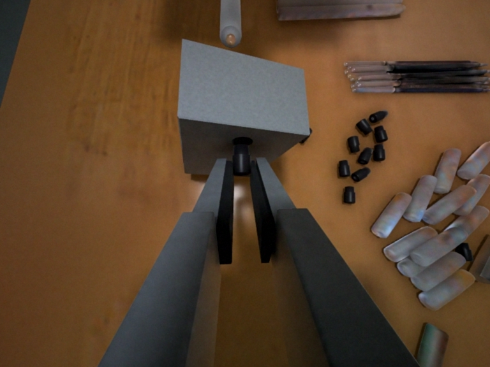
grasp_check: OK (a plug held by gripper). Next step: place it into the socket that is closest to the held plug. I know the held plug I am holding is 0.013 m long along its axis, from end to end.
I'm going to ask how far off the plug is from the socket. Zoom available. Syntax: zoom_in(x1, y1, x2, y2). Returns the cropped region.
zoom_in(180, 90, 280, 190)
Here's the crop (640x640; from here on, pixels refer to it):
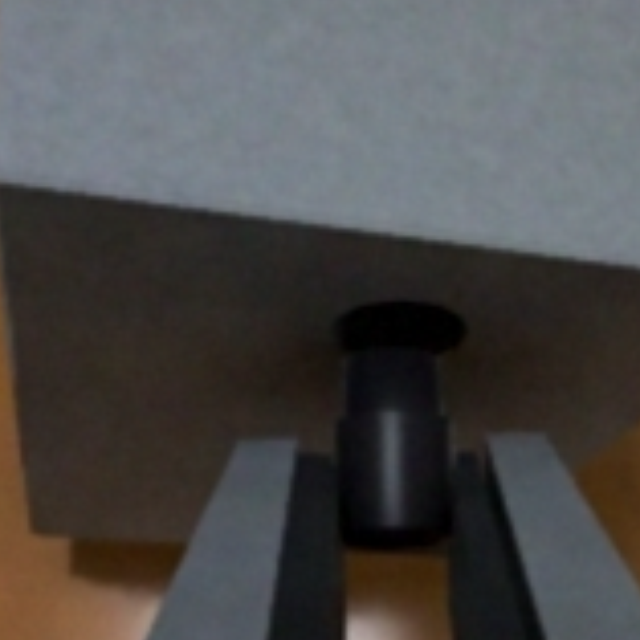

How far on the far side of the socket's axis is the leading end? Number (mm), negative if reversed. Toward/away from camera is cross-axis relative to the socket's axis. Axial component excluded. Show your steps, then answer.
Leading end at [391, 361], socket at [398, 332]
Gap along the axis ≈ 1.9 mm
Pushed straight in, it lands at [391, 335]
Its miss has a component of 3.0 px to the far side
Scale that way ≈ 6.25 px/mm
Offset = 3.0 / 6.25 = 0.5 mm
Answer: +0.5

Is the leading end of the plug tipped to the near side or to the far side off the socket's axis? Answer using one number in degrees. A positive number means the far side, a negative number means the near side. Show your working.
Leading end at [391, 361]
10 mm back along its center line: [394, 506]
If it were straight, that would be at [393, 503]
The difference has a component of 4.5 px to the far side
At about 4.18 px/mm, that's 4.5 / 4.18 = 1.1 mm
Its back end leans asin(1.1 / 10) = 6° that way, so its leading end points to the near side
Answer: -6

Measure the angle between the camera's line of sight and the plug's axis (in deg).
73 deg

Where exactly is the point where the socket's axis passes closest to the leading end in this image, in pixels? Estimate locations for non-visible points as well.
[399, 358]
